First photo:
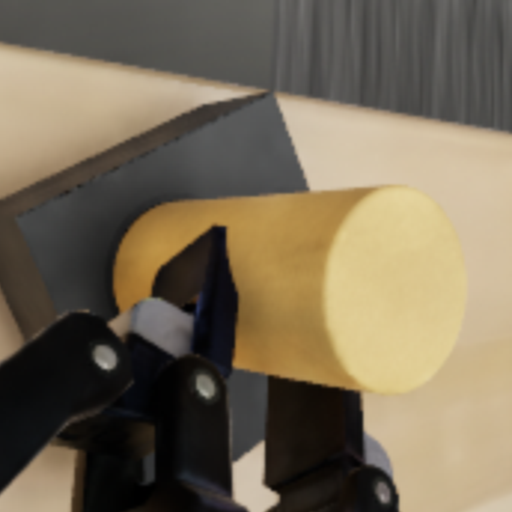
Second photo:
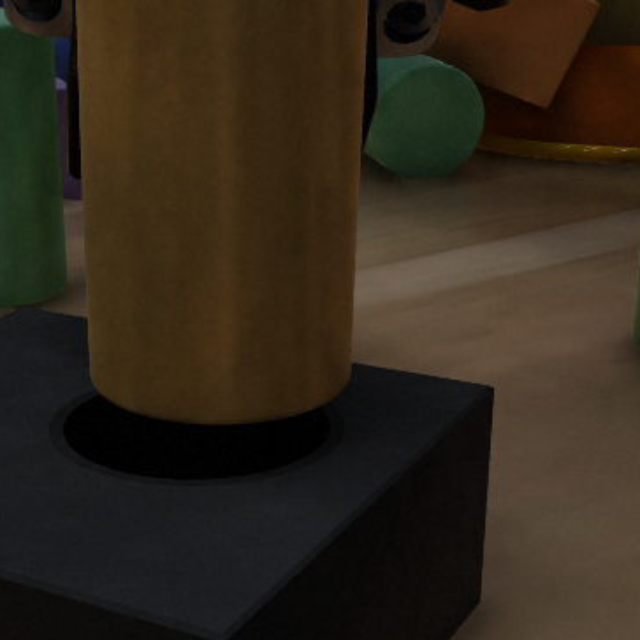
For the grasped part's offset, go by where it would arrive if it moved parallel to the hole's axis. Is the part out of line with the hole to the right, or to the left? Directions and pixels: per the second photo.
right

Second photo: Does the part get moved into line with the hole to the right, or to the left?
left

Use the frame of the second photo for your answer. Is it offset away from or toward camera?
Away
